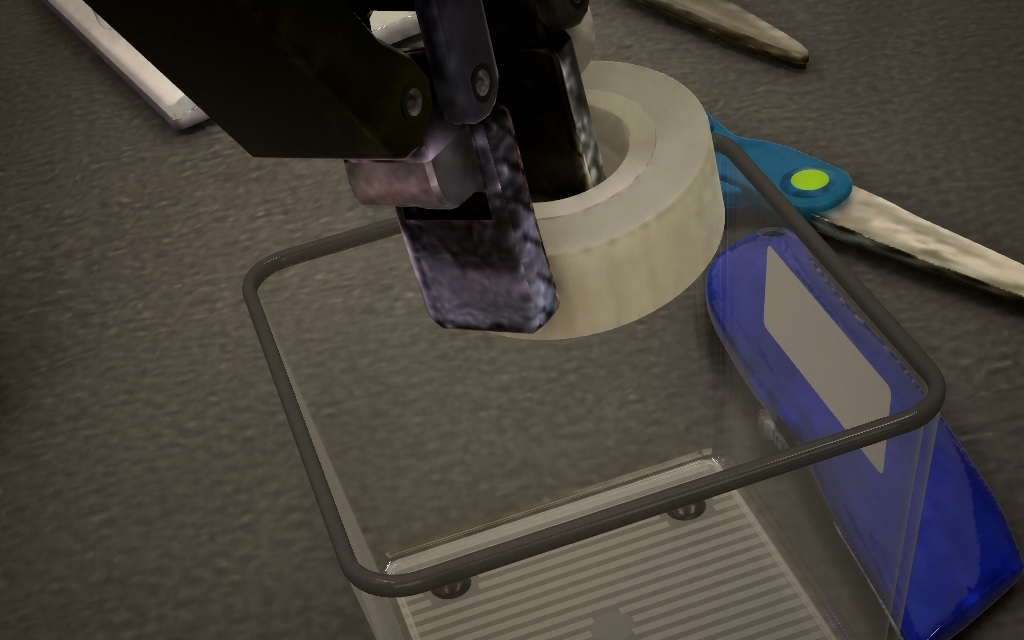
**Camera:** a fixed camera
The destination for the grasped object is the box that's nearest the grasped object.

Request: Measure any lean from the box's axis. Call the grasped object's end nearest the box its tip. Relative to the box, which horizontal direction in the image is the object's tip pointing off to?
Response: Right

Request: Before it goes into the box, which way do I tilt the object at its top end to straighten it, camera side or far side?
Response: Far side

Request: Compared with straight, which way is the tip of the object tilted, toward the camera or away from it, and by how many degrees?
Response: Away from the camera, 6°

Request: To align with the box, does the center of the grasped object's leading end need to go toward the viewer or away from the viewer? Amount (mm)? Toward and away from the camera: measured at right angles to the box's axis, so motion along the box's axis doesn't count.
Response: Toward, 18.8 mm
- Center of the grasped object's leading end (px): [574, 235]
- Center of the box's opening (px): [563, 323]
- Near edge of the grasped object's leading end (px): [591, 336]
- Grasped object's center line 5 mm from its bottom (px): [568, 214]
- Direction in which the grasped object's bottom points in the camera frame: [0.21, 0.73, 0.65]
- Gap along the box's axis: 5.3 mm
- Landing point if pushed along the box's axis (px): [577, 260]
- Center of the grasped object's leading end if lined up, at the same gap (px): [559, 298]
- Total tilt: 7°
